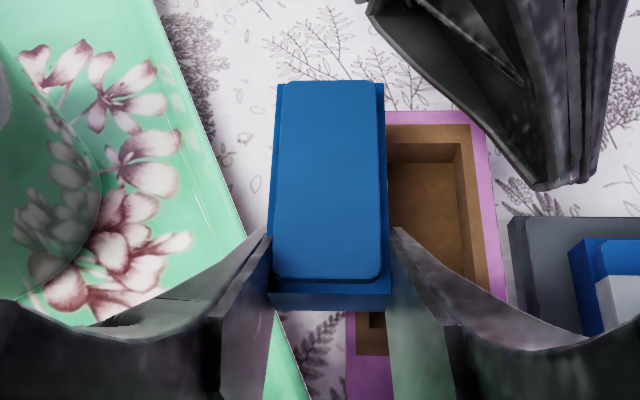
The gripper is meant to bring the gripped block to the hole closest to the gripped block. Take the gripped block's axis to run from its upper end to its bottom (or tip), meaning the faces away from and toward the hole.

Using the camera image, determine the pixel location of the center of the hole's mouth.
(418, 228)

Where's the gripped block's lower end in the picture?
(330, 207)

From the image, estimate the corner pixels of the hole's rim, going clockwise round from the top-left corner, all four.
(365, 143), (460, 143), (481, 329), (369, 328)

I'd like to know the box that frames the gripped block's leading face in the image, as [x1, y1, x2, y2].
[271, 119, 385, 312]

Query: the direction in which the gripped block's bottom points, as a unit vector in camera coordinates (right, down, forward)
[0.04, 0.42, 0.90]

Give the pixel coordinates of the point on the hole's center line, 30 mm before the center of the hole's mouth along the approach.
(432, 187)

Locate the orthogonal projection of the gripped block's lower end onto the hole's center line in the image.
(425, 208)

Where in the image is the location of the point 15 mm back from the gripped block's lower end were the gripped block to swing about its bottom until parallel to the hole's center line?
(328, 184)

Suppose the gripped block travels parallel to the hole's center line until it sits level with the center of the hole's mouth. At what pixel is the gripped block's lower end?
(331, 226)

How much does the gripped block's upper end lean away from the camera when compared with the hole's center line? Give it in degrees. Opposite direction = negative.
0

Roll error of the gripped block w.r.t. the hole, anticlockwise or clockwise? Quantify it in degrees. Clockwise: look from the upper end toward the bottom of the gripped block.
0°

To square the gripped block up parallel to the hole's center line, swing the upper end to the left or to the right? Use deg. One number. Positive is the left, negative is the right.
0

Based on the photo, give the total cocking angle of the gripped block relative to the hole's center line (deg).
0
